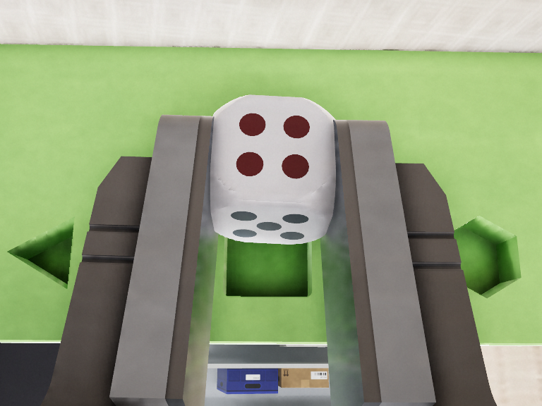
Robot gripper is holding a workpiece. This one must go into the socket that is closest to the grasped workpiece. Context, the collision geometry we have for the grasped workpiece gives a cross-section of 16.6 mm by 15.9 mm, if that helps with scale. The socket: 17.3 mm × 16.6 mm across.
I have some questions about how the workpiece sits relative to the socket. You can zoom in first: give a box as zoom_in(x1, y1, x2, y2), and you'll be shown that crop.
zoom_in(110, 70, 380, 340)
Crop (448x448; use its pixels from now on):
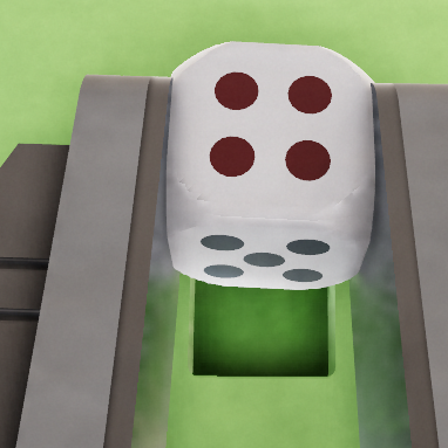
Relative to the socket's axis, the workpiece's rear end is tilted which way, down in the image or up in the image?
Up
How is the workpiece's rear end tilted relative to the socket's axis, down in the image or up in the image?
Up
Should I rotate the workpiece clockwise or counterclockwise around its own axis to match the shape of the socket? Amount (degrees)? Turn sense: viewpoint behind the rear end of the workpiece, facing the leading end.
Counterclockwise, 2 deg
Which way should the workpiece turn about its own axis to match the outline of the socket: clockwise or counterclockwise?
Counterclockwise
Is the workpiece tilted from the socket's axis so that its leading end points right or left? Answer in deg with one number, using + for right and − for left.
0
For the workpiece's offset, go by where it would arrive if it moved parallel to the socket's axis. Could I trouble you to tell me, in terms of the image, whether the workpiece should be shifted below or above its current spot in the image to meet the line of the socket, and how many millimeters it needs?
Below, 5 mm
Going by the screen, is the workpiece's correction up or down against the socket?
The correction is down on the screen.
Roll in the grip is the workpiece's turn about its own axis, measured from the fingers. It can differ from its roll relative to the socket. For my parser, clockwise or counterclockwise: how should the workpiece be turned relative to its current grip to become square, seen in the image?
counterclockwise
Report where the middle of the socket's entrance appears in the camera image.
[262, 306]
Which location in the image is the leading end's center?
[265, 210]
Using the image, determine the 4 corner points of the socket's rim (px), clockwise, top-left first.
[191, 237], [334, 238], [336, 377], [187, 376]
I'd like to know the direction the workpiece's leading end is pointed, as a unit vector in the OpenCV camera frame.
[-0.03, 0.38, 0.92]
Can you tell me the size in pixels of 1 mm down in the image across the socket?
8.4
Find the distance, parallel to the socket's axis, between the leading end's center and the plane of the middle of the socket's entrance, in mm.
Hard to tell when looking along the axis: about 19 to 31 mm. A look from the side would settle it.
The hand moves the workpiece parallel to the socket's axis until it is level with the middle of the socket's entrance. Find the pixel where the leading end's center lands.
[261, 266]
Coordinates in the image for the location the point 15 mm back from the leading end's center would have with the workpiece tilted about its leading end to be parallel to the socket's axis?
[269, 159]
